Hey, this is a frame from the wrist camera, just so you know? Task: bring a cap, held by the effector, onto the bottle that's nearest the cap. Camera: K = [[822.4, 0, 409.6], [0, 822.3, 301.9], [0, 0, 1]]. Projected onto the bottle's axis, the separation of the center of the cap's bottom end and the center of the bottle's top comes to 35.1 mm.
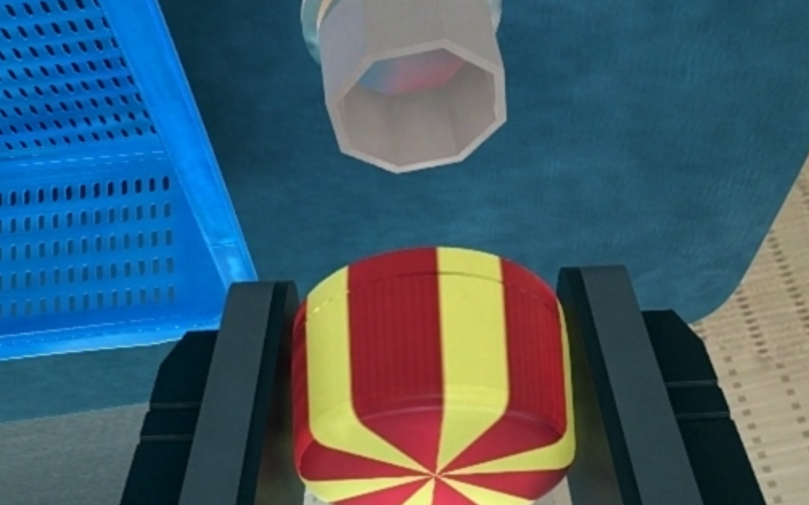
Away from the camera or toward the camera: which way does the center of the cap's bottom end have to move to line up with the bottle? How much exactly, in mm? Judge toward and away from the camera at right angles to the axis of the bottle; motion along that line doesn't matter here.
Away, 0.5 mm
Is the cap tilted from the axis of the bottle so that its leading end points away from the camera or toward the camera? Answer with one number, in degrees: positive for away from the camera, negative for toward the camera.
8
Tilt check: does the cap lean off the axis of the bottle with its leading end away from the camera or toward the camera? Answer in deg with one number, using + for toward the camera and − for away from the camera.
-8
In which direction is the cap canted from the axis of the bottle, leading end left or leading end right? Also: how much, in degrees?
Right, 5°
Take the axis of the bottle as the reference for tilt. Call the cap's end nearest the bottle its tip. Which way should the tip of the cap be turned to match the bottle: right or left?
Left
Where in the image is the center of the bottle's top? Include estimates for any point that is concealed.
(419, 112)
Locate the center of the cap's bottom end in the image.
(428, 335)
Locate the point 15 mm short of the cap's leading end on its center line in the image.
(434, 449)
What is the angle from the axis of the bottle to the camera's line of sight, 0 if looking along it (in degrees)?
47°
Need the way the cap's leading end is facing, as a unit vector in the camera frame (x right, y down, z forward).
[-0.03, -0.79, 0.62]
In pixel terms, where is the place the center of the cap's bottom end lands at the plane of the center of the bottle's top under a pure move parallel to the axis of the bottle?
(393, 114)
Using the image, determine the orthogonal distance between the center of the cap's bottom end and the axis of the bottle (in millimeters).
3.6 mm
